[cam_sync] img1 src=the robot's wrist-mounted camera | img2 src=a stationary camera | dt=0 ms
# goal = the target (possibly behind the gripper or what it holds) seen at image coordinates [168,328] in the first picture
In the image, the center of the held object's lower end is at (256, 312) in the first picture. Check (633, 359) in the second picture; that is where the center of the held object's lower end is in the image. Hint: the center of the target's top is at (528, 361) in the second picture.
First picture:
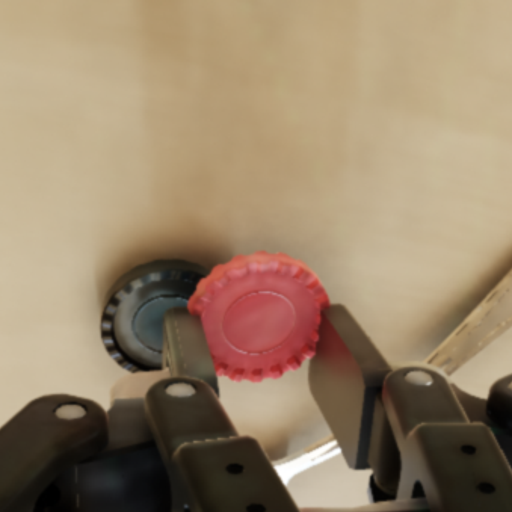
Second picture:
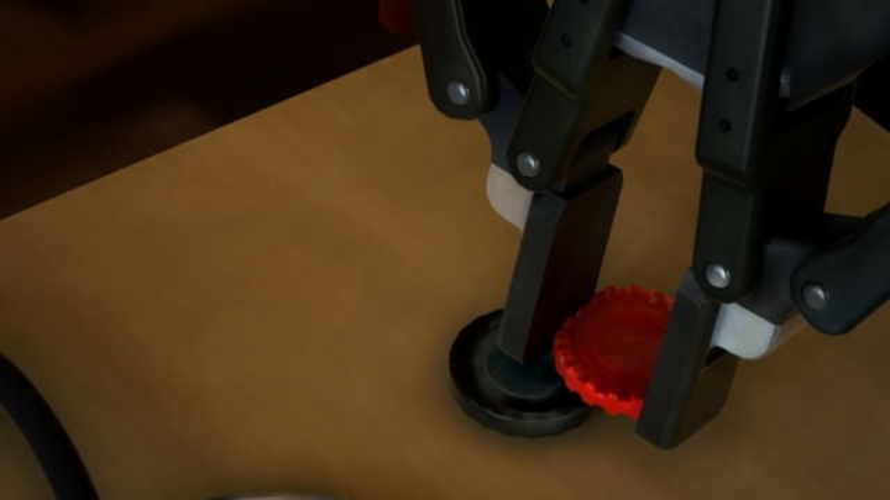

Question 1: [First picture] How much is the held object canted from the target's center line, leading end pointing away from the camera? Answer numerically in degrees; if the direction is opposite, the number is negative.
0.1
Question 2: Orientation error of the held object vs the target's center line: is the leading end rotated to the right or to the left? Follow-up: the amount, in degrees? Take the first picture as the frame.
0.6° left
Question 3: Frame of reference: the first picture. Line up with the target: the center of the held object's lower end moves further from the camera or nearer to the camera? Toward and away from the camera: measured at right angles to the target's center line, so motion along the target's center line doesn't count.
further
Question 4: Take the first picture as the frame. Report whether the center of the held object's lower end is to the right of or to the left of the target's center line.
right
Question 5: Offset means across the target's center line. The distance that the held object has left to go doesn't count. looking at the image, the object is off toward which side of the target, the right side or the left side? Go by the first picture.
the right side
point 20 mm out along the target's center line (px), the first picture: (176, 382)
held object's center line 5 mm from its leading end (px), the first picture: (260, 325)
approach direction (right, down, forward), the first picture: [-0.04, -0.51, 0.86]
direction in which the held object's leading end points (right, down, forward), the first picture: [-0.05, -0.51, 0.86]
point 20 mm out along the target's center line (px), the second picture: (537, 290)
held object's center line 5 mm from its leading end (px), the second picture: (636, 342)
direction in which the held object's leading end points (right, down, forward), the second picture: [-0.07, 0.72, 0.69]
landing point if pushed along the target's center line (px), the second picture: (628, 385)
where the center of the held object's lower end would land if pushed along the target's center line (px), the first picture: (250, 294)
